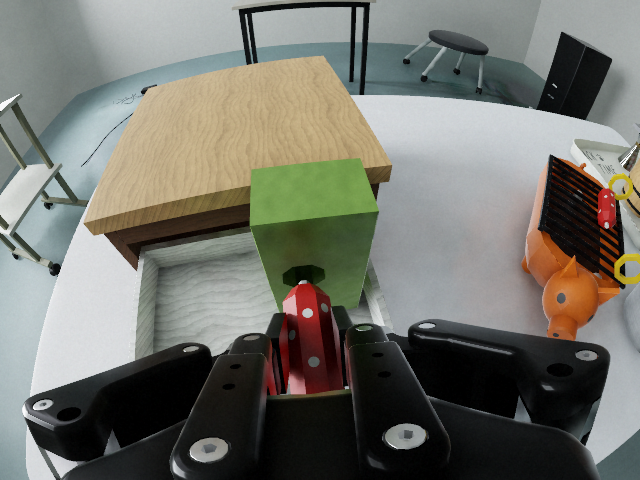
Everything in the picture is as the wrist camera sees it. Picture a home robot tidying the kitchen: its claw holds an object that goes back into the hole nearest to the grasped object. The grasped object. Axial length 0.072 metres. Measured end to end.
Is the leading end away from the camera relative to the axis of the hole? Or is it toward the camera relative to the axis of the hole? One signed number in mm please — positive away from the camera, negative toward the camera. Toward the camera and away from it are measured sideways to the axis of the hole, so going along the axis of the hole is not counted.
-3
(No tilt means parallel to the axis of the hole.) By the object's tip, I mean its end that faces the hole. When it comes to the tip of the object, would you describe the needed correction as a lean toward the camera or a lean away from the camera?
Toward
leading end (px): (304, 282)
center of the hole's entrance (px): (303, 277)
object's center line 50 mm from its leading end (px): (316, 381)
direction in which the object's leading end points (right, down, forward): [-0.13, -0.77, 0.62]
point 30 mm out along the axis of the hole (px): (310, 331)
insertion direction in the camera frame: [-0.13, -0.80, 0.58]
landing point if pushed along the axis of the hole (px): (303, 273)
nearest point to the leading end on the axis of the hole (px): (304, 285)
